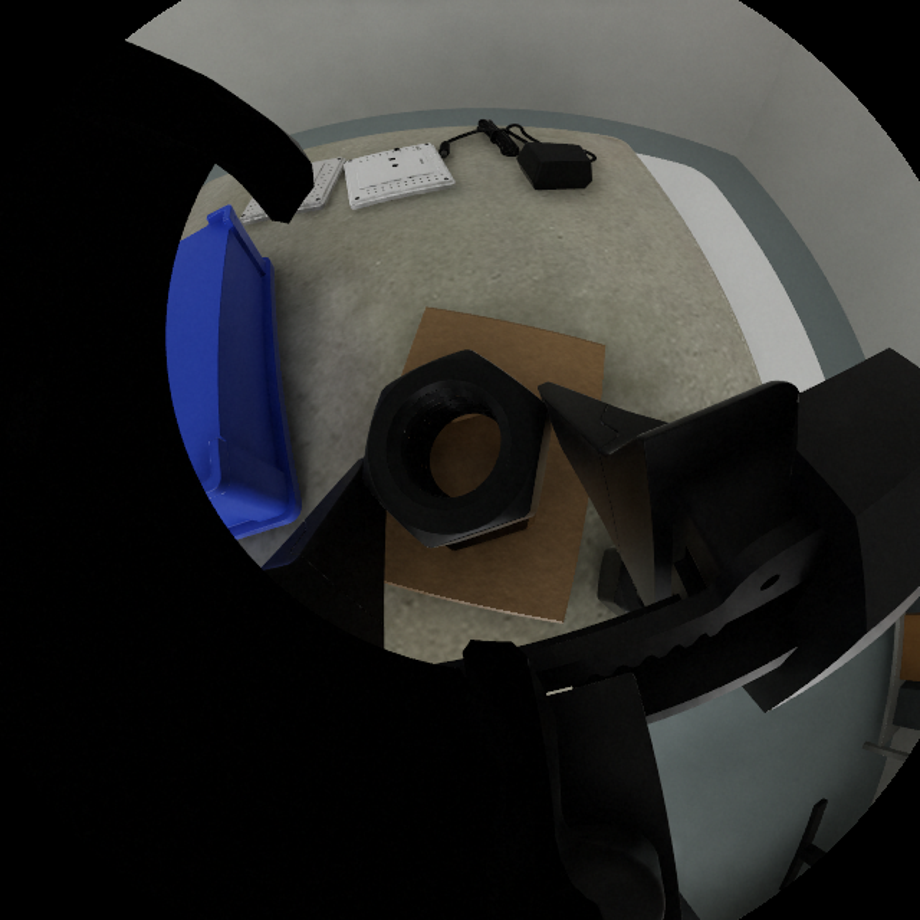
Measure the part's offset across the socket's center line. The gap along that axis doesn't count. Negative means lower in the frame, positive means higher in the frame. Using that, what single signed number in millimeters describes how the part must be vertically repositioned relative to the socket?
-1.1 mm

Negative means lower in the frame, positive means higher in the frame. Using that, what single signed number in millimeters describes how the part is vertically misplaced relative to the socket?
+1.1 mm

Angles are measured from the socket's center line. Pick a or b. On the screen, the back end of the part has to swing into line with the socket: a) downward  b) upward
b

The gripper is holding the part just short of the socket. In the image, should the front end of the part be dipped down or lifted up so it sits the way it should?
down

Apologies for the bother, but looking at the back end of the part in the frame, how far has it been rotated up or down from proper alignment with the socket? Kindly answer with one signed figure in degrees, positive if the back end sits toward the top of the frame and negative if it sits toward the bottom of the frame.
-6°

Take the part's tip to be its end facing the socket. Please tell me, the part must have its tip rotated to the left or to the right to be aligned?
To the left.

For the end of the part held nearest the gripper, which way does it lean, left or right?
left
